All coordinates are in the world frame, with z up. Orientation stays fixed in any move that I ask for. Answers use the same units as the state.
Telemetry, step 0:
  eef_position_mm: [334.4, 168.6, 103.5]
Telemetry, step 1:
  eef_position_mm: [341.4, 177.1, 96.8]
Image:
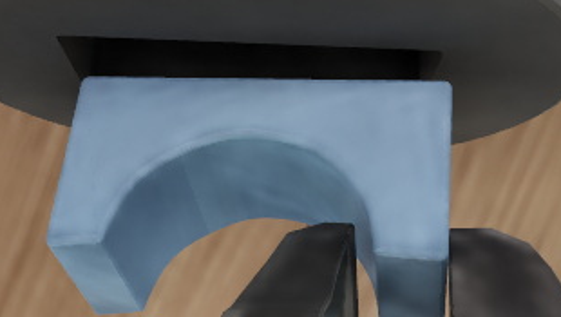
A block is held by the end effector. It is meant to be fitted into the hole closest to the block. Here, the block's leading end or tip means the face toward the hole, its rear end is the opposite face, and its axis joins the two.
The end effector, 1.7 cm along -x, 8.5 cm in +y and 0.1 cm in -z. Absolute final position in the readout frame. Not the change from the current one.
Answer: [324.4, 262.1, 95.8]
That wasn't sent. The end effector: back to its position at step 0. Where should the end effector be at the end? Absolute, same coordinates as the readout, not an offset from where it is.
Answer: [334.4, 168.6, 103.5]
